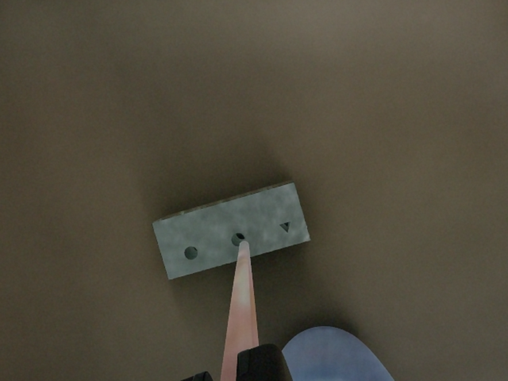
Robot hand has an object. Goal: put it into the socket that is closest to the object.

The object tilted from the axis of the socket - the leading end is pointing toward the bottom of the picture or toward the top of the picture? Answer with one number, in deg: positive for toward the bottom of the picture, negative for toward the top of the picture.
1
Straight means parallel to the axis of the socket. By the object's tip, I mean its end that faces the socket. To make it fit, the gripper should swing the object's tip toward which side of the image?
Right
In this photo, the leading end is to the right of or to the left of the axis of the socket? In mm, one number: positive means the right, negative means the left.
3.8
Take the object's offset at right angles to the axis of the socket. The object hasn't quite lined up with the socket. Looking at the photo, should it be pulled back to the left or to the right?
It should be pulled back to the left.
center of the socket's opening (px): (238, 239)
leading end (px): (244, 245)
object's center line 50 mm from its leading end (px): (243, 261)
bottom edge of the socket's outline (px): (238, 246)
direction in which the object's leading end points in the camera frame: [-0.02, -0.04, 1.00]
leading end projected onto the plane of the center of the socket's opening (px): (245, 242)
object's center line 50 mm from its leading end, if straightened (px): (234, 263)
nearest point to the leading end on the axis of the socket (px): (236, 241)
